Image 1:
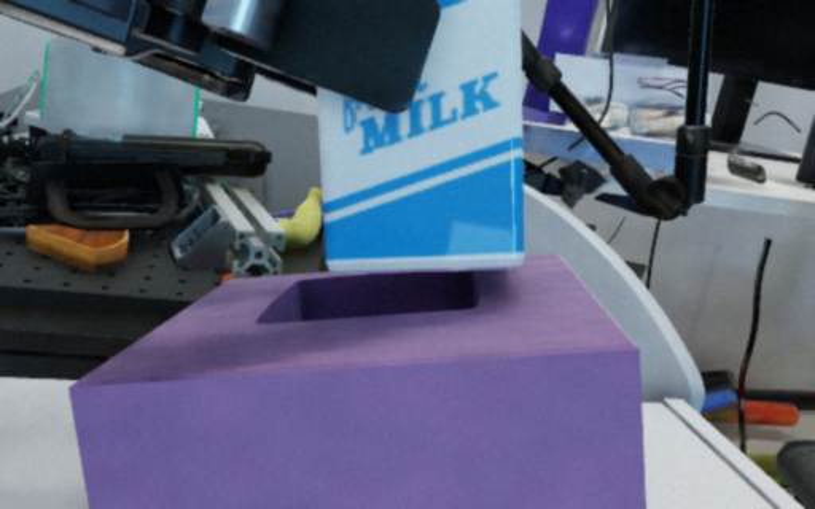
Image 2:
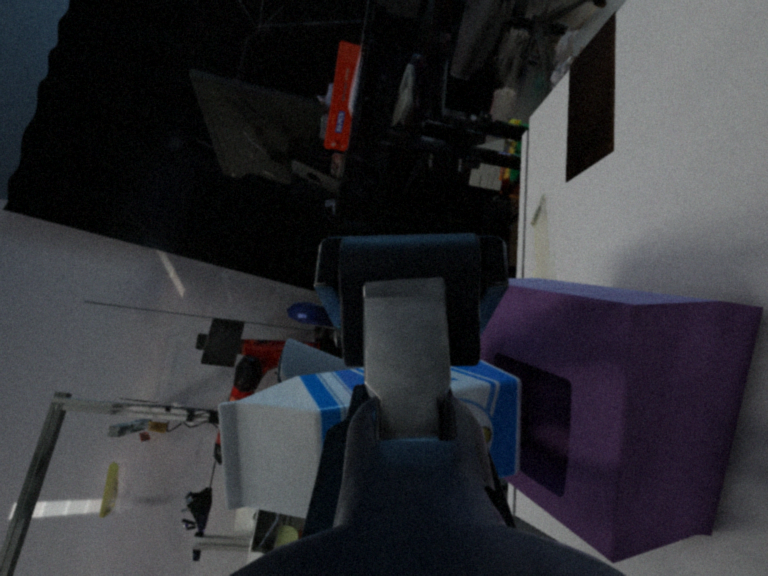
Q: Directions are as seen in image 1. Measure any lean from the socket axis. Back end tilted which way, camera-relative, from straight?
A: Away from the camera.

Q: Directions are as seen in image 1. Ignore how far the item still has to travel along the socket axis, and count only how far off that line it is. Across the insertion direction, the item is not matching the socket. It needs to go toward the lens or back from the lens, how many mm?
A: Back from the lens, 2 mm.

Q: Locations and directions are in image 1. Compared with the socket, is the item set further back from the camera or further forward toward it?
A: Further forward

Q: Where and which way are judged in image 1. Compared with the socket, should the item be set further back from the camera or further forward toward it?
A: Further back

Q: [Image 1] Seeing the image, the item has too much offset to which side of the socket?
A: The right

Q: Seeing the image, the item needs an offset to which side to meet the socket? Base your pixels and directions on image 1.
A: The left

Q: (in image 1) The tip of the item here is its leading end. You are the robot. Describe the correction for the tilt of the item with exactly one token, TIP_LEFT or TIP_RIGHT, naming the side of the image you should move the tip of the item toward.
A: TIP_RIGHT

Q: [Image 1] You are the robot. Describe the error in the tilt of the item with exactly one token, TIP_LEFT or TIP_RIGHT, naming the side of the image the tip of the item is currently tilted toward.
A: TIP_LEFT

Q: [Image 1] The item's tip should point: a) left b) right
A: b
